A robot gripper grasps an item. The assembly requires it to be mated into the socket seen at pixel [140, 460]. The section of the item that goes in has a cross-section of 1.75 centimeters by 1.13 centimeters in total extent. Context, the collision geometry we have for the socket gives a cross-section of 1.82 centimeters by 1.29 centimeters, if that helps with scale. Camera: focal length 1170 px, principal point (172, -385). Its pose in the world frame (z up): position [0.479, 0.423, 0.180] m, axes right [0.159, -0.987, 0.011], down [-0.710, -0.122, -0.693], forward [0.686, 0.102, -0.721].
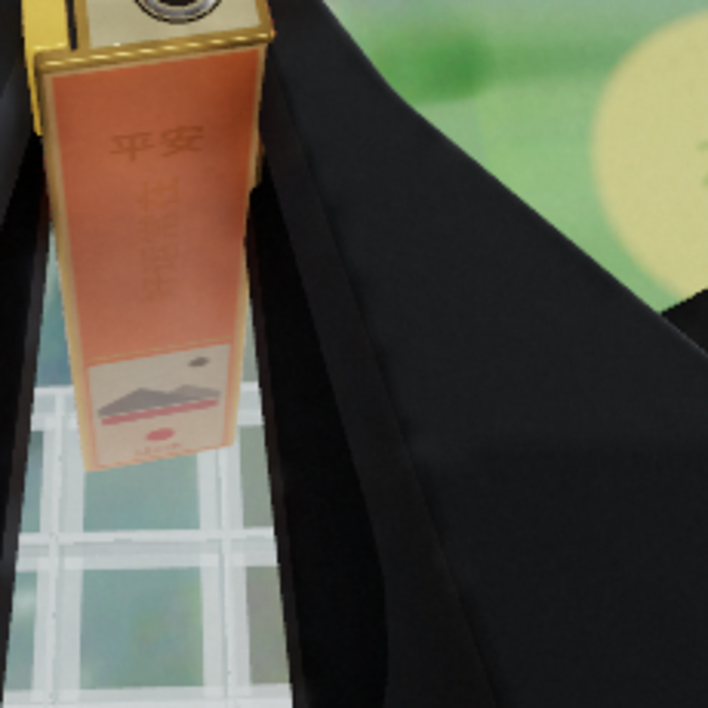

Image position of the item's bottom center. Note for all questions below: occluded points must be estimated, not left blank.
(153, 405)
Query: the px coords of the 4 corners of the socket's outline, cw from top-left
(63, 397), (215, 391), (222, 528), (59, 535)
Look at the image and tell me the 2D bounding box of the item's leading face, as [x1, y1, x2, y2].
[74, 340, 236, 475]
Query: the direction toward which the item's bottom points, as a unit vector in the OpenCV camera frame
[0.00, 0.79, 0.61]
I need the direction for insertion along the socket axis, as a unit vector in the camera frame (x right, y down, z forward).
[-0.01, 0.69, 0.72]
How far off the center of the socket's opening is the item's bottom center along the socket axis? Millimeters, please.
Hard to tell from nearly end-on: about 0 to 18 mm. A side view would help.
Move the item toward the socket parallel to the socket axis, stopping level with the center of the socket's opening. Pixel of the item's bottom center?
(153, 411)
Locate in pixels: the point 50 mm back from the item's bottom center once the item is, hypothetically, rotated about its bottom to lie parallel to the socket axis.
(153, 284)
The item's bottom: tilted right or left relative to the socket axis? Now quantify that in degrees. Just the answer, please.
right, 0.5 deg
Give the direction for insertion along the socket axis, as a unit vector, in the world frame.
[0.00, 0.00, -1.00]
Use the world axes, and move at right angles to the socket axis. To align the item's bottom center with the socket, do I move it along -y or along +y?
+y
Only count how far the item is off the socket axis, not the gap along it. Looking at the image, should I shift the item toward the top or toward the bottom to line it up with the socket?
Shift it toward the bottom of the image.
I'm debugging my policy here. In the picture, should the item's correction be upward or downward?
Downward
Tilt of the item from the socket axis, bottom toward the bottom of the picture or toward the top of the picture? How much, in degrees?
down, 8.7 deg
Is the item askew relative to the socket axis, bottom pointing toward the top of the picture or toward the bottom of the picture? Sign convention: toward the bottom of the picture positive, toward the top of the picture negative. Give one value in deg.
+8.7
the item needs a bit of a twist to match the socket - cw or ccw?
cw
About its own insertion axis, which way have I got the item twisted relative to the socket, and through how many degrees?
Counterclockwise, through 6.5 degrees.
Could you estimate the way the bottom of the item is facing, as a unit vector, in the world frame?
[-0.15, -0.03, -0.99]
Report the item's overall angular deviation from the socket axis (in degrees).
8.7 deg
